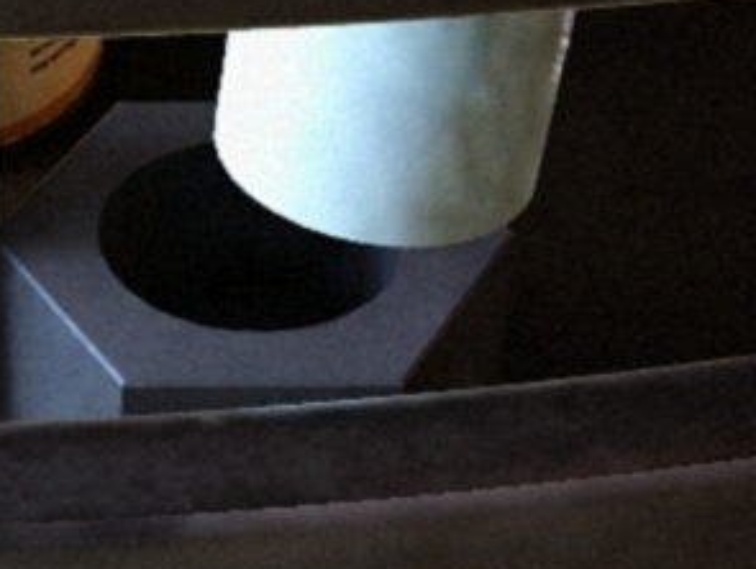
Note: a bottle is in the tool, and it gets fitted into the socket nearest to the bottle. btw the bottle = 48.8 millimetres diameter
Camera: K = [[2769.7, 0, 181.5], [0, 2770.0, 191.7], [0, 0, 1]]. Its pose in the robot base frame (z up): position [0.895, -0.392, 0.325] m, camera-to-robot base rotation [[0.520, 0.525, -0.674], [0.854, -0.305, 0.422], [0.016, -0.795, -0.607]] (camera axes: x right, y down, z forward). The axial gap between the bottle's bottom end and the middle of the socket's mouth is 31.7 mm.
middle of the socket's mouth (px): [252, 231]
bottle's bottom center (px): [375, 150]
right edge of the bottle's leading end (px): [536, 172]
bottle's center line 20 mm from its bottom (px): [397, 37]
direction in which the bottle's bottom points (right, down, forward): [-0.12, 0.81, 0.57]
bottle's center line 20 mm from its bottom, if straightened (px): [383, 39]
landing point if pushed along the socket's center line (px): [363, 312]
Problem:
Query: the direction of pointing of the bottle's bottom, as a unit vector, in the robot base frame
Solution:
[-0.02, -0.11, -0.99]
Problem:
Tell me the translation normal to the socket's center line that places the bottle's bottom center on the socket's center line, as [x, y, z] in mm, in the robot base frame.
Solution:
[-26.1, -4.2, 0.0]
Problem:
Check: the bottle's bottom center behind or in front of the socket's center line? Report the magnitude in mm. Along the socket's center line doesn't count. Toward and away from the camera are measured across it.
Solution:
in front, 18.8 mm
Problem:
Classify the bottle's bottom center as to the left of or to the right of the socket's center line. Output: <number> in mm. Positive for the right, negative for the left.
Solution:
18.5
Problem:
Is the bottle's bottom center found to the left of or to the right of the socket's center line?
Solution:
right
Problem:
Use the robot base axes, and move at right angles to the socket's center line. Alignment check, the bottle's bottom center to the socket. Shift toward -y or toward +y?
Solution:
-y
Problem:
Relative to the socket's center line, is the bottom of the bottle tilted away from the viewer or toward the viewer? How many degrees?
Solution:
toward, 3°
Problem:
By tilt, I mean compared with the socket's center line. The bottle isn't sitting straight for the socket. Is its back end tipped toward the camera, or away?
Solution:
Away
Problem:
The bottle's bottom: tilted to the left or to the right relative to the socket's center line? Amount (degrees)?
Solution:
left, 6°
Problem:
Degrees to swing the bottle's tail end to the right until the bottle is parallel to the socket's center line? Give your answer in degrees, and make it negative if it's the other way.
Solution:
-6
